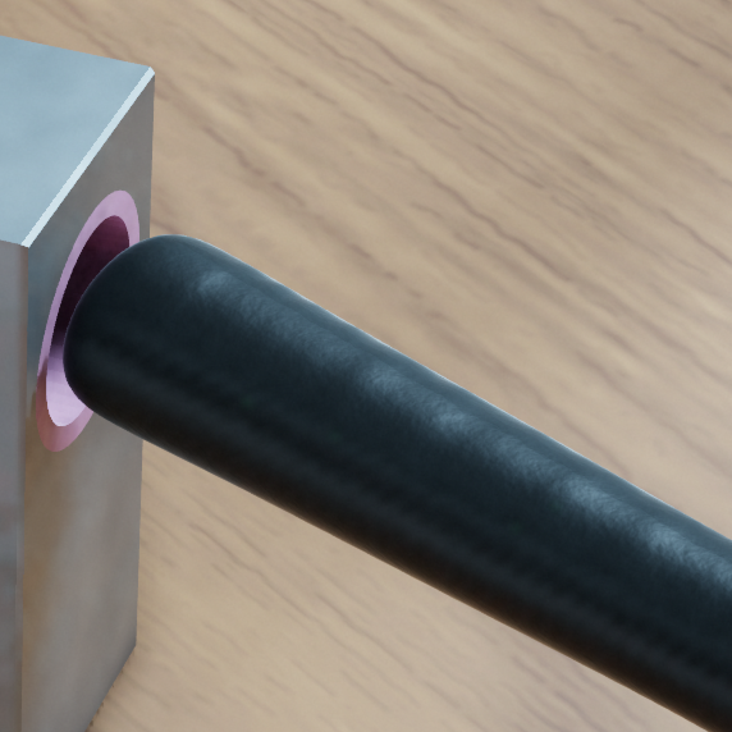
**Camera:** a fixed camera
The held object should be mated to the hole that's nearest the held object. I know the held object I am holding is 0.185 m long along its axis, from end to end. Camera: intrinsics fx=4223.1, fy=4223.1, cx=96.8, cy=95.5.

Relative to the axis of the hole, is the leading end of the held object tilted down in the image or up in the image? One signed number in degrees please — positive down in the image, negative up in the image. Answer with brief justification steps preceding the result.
Leading end at (115, 307)
50 mm back along its center line: (563, 551)
If it were straight, that would be at (661, 431)
The difference has a component of 136.4 px down in the image
At about 11.91 px/mm, that's 136.4 / 11.91 = 11.5 mm
Its rear end leans asin(11.5 / 50) = 13° that way, so its leading end points up in the image
Final answer: -13

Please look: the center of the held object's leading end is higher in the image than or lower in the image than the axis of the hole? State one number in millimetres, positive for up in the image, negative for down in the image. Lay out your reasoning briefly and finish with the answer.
Leading end at (115, 307), hole at (89, 320)
Gap along the axis ≈ 3.4 mm
Pushed straight in, it lands at (79, 299)
Its miss has a component of 18.6 px up in the image
Scale that way ≈ 11.14 px/mm
Offset = 18.6 / 11.14 = 1.7 mm
Final answer: 1.7

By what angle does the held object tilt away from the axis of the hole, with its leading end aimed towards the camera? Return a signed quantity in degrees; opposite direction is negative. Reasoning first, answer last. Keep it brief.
If it were straight, the held object would be seen about 74° from end-on
It's seen about 57° from end-on
Its rear end leans 74 - 57 = 17° towards the camera, so its leading end points away from the camera
Final answer: -17

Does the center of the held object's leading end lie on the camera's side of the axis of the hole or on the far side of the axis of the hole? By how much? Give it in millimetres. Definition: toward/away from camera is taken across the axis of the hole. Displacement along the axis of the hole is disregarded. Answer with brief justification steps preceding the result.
Leading end at (115, 307), hole at (89, 320)
Gap along the axis ≈ 3.4 mm
Pushed straight in, it lands at (79, 299)
Its miss has a component of 13.7 px towards the camera
Scale that way ≈ 3.16 px/mm
Offset = 13.7 / 3.16 = 4.3 mm
Final answer: Camera's side, 4.3 mm

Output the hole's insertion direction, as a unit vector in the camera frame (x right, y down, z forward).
[-0.94, -0.20, 0.29]
